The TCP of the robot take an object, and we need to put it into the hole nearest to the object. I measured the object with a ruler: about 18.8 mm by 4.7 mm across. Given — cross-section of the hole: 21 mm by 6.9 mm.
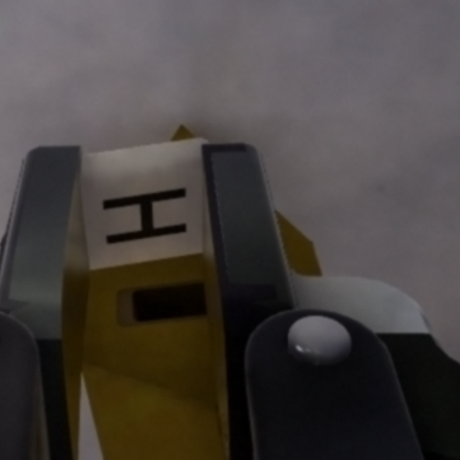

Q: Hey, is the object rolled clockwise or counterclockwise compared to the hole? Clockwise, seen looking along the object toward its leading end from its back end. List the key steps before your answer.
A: Across its leading end, its midline runs from (81, 261) to (211, 240)
Matched to the hole, that would run from (81, 253) to (213, 247)
So it's rolled about 8° counterclockwise
Answer: counterclockwise
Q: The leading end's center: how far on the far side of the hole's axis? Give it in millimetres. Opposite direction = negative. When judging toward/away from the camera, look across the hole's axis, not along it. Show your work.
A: Leading end at (146, 250), hole at (201, 298)
Gap along the axis ≈ 12.0 mm
Pushed straight in, it lands at (158, 314)
Its miss has a component of 9.3 px to the near side
Scale that way ≈ 4.63 px/mm
Offset = 9.3 / 4.63 = 2.0 mm
Answer: -2.0
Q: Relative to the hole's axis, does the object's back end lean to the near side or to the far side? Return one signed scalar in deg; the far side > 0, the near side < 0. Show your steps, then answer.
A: Leading end at (146, 250)
10 mm back along its center line: (144, 203)
If it were straight, that would be at (136, 193)
The difference has a component of 9.1 px to the near side
At about 4.26 px/mm, that's 9.1 / 4.26 = 2.1 mm
Its back end leans asin(2.1 / 10) = 12° that way, so its leading end points to the far side
Answer: -12
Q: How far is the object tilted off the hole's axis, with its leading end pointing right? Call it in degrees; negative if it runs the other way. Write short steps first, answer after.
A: Leading end at (146, 250)
10 mm back along its center line: (144, 203)
If it were straight, that would be at (136, 193)
The difference has a component of 6.6 px right
At about 7.34 px/mm, that's 6.6 / 7.34 = 0.9 mm
Its back end leans asin(0.9 / 10) = 5° that way, so its leading end points left
Answer: -5
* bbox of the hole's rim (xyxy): [131, 275, 276, 322]
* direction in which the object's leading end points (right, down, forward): [0.09, 0.77, 0.64]
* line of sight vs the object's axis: 39°
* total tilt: 13°
